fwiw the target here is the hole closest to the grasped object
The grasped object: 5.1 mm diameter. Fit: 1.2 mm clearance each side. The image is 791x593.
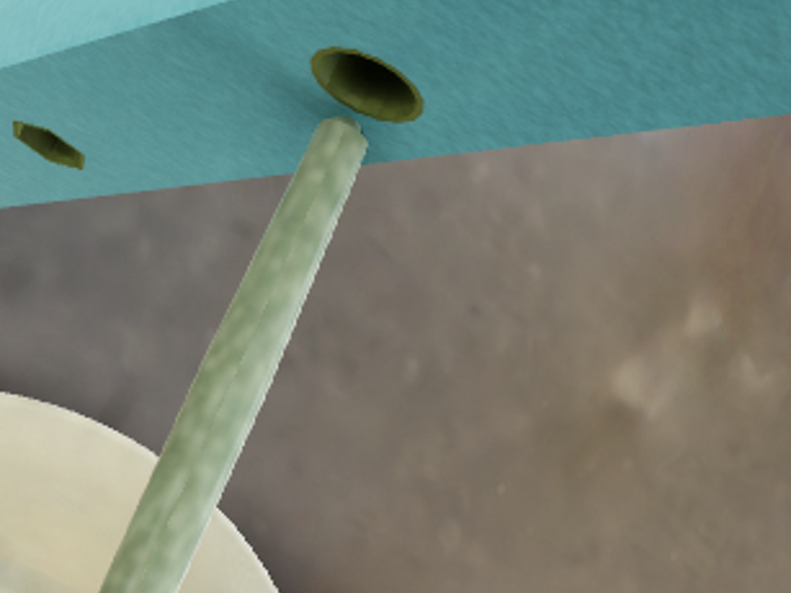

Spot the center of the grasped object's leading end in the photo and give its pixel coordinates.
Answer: (348, 123)
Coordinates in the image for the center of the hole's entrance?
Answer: (366, 86)
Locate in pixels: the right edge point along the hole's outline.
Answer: (415, 110)
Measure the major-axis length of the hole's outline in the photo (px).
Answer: 109 px
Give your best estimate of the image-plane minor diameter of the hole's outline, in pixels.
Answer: 51 px
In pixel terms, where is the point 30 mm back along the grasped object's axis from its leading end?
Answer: (184, 489)
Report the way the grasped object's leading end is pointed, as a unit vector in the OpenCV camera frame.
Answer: [0.40, -0.91, 0.08]
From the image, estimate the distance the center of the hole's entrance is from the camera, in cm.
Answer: 10.5 cm
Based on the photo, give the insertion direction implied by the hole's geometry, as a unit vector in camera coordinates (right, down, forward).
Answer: [0.40, -0.91, 0.09]
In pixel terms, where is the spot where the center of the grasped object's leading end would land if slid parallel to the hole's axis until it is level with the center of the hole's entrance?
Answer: (349, 120)
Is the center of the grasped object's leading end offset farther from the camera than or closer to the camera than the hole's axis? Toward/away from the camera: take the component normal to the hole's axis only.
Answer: Farther
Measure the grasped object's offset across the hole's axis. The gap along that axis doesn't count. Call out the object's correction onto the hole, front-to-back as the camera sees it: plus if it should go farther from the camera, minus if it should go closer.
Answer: -6.0 mm
